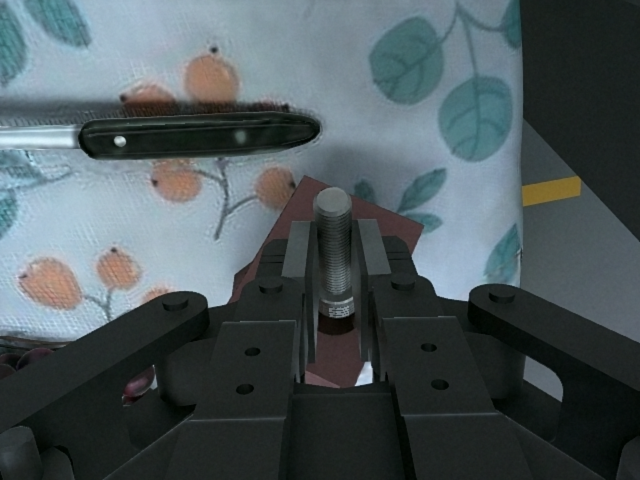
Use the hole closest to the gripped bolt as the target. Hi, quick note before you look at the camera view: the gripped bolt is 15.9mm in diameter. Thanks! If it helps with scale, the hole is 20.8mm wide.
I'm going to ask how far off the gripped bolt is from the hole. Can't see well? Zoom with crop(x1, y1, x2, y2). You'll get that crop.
crop(240, 210, 460, 430)
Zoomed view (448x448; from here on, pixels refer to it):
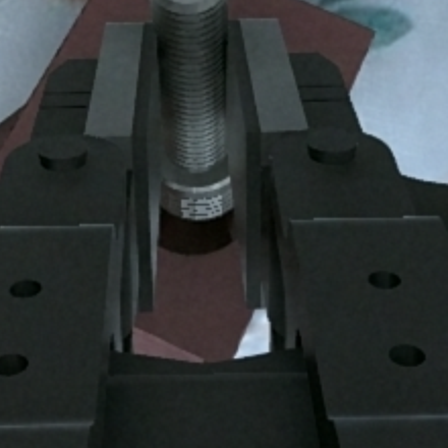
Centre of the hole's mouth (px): (190, 194)
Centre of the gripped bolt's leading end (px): (198, 176)
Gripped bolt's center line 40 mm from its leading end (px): (190, 24)
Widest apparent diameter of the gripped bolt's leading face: 102 px
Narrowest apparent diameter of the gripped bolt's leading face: 89 px
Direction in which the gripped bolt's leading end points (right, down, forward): [0.05, 0.57, 0.82]
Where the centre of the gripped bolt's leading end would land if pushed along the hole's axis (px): (193, 196)
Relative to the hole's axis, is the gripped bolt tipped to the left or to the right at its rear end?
Left
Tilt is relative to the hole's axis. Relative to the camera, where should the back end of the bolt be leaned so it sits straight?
Toward the camera
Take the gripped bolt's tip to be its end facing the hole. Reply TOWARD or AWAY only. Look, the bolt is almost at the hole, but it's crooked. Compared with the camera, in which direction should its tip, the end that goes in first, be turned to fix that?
AWAY
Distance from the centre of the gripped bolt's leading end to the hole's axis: 1 mm
